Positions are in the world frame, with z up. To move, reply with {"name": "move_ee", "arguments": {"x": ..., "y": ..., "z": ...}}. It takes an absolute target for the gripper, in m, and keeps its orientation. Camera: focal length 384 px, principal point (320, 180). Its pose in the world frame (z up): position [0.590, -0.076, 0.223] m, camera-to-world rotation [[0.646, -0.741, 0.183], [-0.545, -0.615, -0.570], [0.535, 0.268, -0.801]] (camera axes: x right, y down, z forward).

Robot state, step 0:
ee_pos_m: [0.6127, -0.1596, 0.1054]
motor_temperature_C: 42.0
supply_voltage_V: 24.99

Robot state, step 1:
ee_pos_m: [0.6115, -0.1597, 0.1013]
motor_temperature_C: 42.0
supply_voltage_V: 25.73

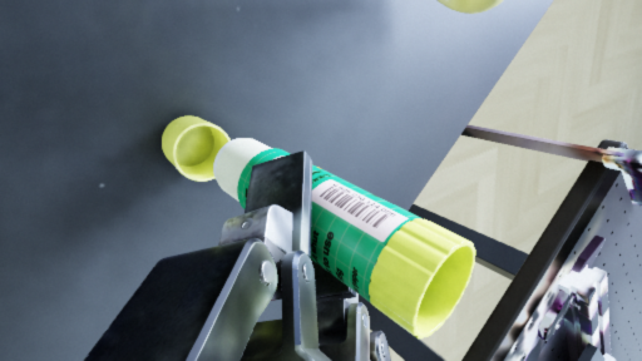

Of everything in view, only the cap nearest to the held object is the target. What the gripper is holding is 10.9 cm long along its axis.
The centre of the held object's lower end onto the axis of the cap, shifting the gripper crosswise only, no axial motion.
{"name": "move_ee", "arguments": {"x": 0.6061, "y": -0.1552, "z": 0.1013}}
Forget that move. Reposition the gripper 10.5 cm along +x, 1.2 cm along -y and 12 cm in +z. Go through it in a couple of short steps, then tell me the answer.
Now at [0.6115, -0.1597, 0.1013]
Move by [0.1050, -0.0120, 0.1200]
x: 0.6115 + 0.1050 = 0.7165
y: -0.1597 - 0.0120 = -0.1717
z: 0.1013 + 0.1200 = 0.2213
=> {"name": "move_ee", "arguments": {"x": 0.7165, "y": -0.1717, "z": 0.2213}}
